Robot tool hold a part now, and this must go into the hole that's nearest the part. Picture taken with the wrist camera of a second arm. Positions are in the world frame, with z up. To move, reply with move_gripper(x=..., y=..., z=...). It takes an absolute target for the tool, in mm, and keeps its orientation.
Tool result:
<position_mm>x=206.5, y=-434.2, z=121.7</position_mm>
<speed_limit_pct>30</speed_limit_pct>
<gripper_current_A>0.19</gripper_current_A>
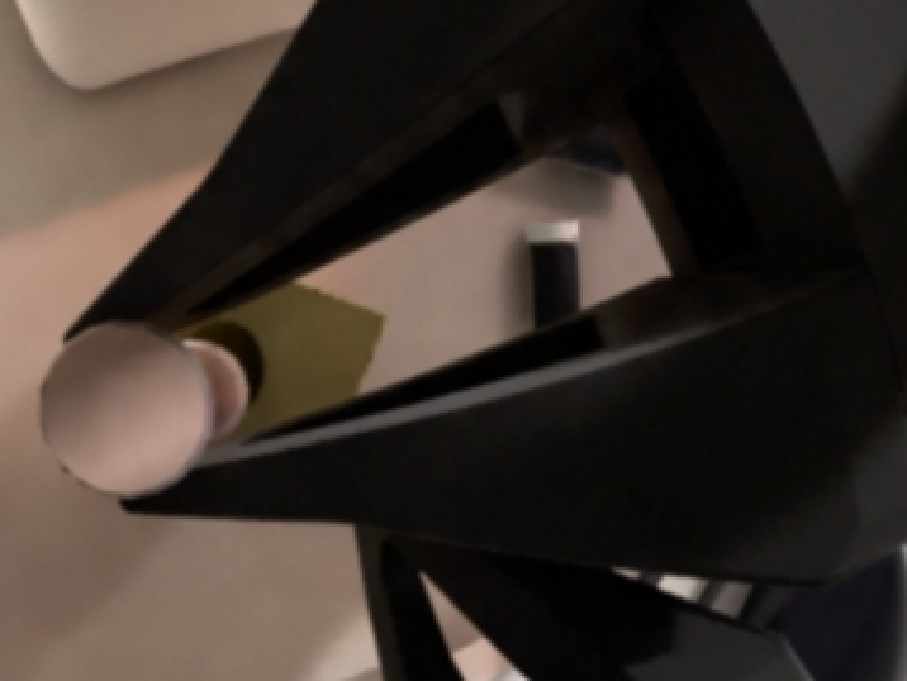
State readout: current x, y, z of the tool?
x=206.5, y=-434.2, z=121.7

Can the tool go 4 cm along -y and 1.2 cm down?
move_gripper(x=206.5, y=-474.2, z=109.7)
